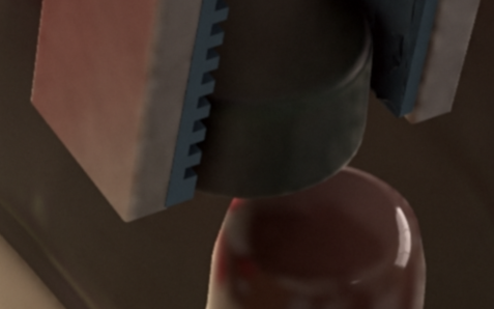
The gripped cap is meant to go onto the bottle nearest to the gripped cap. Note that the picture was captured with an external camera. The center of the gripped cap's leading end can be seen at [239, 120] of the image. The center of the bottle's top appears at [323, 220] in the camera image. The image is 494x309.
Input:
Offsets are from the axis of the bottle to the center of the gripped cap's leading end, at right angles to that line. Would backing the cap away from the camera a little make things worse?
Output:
Yes
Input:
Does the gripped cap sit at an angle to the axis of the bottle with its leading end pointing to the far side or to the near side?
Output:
near side
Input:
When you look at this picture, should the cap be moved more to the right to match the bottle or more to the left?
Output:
right
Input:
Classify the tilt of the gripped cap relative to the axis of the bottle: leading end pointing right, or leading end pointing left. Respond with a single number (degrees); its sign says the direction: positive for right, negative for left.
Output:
0
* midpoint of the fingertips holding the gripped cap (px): [243, 100]
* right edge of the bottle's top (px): [407, 227]
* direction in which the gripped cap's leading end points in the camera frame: [-0.05, 0.76, 0.65]
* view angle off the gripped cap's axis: 51°
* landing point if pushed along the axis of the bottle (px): [233, 196]
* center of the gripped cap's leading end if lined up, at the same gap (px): [331, 144]
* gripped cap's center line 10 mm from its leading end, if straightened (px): [243, 62]
